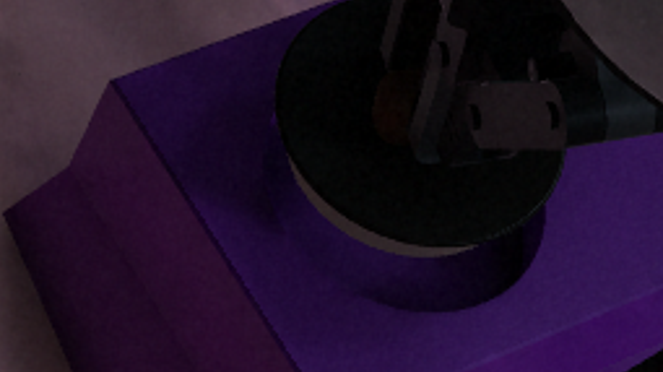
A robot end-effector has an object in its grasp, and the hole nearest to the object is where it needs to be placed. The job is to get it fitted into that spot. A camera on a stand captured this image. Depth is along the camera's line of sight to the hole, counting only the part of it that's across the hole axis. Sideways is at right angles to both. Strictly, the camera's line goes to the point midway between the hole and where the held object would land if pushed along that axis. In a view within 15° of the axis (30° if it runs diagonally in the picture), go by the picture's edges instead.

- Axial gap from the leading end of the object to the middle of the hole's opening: 12.5 mm

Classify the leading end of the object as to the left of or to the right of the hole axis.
Left
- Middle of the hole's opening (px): (405,184)
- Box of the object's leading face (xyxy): [284, 48, 523, 258]
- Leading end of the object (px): (405,152)

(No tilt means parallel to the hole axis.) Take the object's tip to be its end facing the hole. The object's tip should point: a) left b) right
a
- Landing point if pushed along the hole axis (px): (386,185)

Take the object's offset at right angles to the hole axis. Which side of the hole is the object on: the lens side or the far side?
the lens side

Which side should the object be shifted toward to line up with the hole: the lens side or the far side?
the far side
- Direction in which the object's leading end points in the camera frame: [-0.27, 0.48, 0.84]

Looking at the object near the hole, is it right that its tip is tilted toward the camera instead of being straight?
No

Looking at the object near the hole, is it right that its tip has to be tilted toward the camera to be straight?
Yes
